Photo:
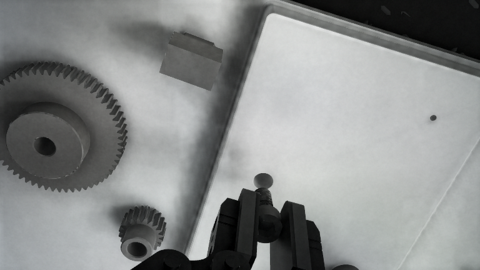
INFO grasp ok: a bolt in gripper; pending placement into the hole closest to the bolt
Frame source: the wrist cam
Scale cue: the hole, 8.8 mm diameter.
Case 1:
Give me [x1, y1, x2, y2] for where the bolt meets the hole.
[230, 140, 350, 260]
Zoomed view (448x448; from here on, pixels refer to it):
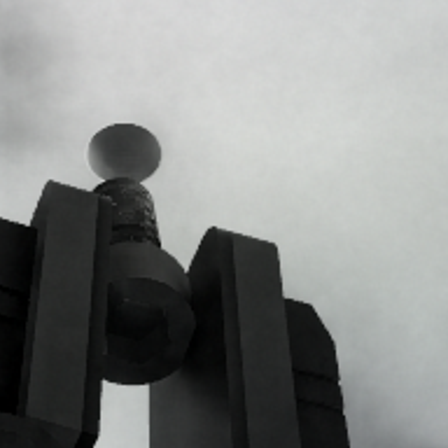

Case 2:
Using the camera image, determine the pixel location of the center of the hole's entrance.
[123, 155]

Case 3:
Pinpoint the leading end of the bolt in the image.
[118, 208]

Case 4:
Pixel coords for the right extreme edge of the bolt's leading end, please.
[154, 207]

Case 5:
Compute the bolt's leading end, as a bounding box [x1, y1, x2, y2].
[83, 176, 154, 240]

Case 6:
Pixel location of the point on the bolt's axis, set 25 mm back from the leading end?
[132, 316]

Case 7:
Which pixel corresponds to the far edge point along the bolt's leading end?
[119, 240]

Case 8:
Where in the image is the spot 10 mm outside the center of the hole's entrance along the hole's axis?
[125, 202]

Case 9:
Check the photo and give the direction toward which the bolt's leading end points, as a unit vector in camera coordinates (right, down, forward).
[-0.02, -0.33, 0.94]

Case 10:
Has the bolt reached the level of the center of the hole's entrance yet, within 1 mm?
No

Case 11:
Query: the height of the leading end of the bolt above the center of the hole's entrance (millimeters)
14 mm

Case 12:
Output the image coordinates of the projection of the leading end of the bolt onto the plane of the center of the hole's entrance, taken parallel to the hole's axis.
[117, 143]

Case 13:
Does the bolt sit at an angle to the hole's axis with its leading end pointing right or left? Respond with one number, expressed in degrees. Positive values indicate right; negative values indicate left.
-3

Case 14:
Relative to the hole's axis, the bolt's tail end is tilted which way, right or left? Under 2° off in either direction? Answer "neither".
Right

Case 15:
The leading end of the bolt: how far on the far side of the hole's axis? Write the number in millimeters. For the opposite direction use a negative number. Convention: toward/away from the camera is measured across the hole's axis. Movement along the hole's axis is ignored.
-2

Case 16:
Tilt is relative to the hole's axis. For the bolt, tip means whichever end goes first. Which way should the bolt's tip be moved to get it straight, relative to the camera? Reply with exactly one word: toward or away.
toward
